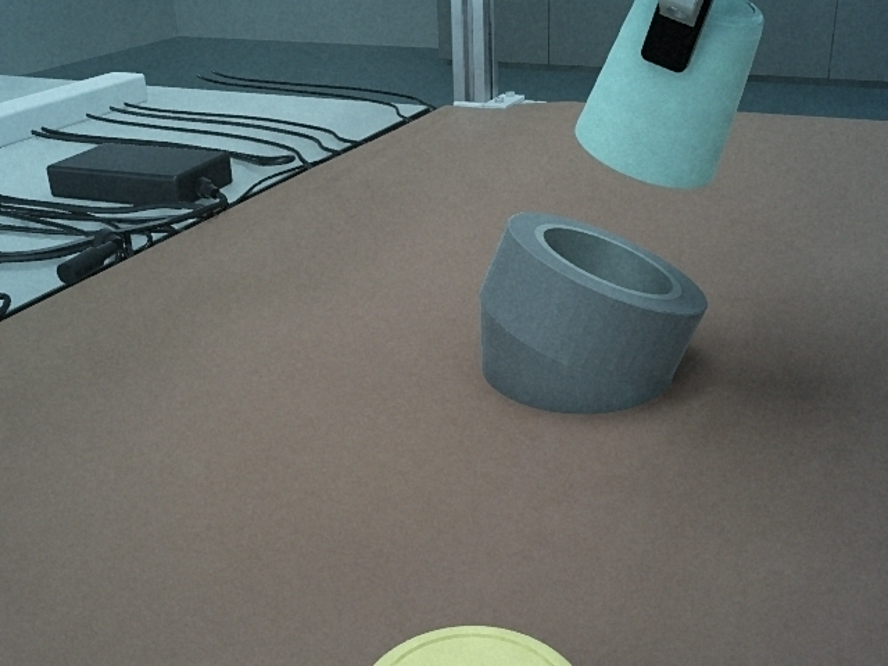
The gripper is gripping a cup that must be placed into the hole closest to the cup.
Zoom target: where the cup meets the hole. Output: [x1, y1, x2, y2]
[460, 0, 820, 360]
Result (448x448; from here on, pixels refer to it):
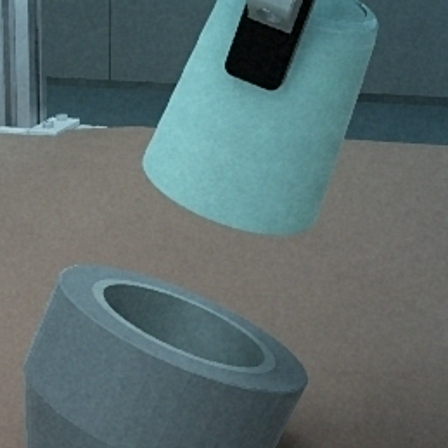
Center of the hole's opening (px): (183, 324)
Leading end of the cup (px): (229, 187)
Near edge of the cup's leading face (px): (214, 221)
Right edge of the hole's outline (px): (265, 359)
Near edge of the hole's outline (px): (173, 347)
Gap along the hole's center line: 61.6 mm
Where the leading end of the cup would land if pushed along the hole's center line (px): (168, 322)
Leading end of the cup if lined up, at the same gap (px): (245, 191)
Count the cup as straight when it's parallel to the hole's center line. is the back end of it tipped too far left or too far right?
left
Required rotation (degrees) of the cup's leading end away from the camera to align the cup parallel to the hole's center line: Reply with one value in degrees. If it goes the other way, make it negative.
-13
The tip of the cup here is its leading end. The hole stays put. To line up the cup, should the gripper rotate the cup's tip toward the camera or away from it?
Rotate the tip 13° toward the camera.
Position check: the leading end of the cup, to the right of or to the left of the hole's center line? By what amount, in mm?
Left, 6.2 mm
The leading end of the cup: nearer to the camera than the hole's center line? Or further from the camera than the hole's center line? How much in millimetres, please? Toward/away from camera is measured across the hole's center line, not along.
Can't tell exactly from this view: somewhere between 9.0 mm nearer and 2.0 mm further. A closer look or another angle would help.
